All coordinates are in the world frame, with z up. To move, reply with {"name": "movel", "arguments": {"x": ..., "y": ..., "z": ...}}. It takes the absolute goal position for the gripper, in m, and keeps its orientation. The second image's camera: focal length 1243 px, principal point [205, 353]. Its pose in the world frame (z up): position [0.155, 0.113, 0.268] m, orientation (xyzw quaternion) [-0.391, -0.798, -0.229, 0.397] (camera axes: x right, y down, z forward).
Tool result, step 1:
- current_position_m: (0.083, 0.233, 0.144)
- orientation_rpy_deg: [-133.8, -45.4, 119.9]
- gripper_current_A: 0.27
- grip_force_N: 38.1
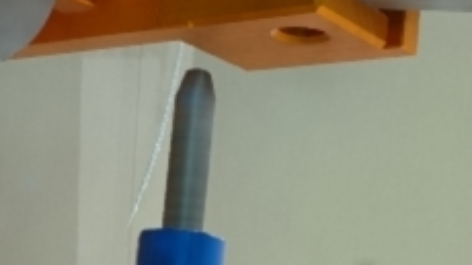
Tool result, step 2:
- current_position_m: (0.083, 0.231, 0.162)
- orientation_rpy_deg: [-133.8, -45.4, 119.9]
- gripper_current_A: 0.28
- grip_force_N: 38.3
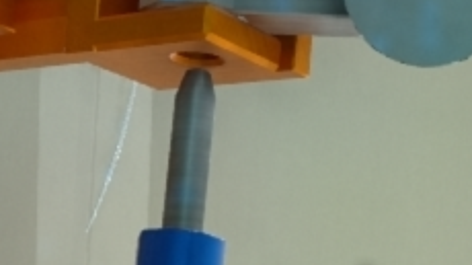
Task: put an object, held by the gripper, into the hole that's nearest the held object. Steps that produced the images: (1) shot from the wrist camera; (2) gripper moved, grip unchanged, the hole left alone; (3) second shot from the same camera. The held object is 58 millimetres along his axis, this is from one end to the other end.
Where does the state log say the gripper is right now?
(0.083, 0.231, 0.162)

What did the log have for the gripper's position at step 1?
(0.083, 0.233, 0.144)
